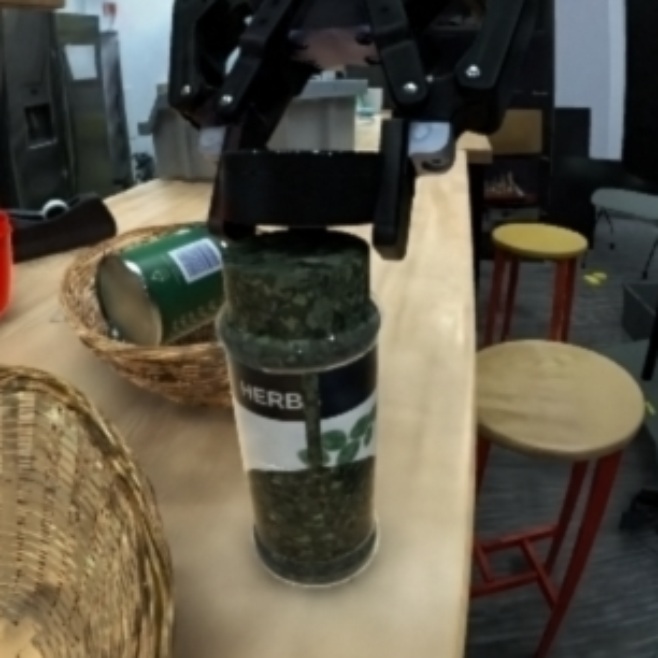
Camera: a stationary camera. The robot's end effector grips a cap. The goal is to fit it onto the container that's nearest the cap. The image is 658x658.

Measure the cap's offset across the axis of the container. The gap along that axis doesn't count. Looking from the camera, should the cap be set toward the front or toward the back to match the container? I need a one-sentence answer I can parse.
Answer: It should be set toward the front.
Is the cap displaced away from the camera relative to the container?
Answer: Yes
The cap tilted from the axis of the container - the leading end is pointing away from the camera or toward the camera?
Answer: toward
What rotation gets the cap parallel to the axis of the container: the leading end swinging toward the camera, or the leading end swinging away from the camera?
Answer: away
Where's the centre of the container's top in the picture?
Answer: (295, 248)
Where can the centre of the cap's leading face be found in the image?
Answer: (304, 216)
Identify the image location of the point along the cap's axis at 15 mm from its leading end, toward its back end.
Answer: (305, 166)
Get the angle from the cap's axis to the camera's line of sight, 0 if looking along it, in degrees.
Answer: 83°
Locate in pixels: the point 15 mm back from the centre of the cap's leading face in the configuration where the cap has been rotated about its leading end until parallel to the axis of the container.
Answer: (302, 167)
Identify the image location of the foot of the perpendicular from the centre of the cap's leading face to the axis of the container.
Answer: (294, 230)
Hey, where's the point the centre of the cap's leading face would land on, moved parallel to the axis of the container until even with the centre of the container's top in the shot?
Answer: (305, 233)
